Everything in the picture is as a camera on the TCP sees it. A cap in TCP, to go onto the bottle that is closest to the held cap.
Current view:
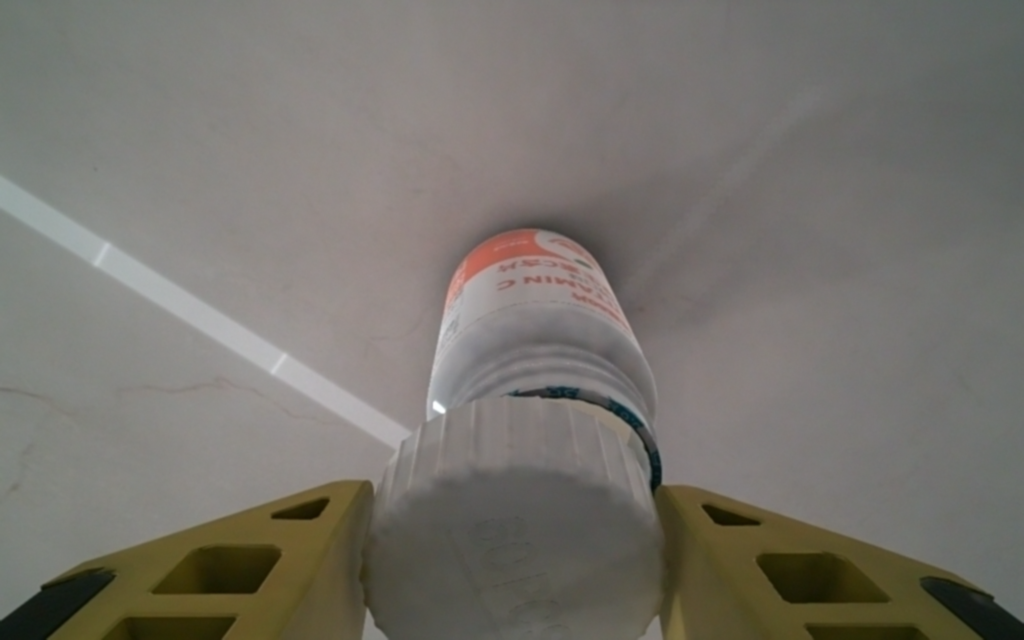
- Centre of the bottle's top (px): (551, 485)
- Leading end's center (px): (513, 510)
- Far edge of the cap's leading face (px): (523, 607)
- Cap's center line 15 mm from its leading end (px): (515, 588)
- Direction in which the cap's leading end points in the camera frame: [-0.02, -0.42, 0.91]
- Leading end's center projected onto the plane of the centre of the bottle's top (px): (512, 496)
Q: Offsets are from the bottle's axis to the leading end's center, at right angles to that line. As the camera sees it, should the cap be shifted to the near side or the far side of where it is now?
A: the near side
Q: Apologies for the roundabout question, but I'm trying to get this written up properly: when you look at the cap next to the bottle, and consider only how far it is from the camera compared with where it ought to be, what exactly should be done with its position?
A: Move it closer to the camera
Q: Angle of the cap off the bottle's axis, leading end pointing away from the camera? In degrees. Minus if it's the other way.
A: -1
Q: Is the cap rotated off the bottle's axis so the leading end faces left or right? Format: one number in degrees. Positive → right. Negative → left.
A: 1
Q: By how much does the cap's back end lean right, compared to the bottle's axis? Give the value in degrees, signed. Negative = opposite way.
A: -1
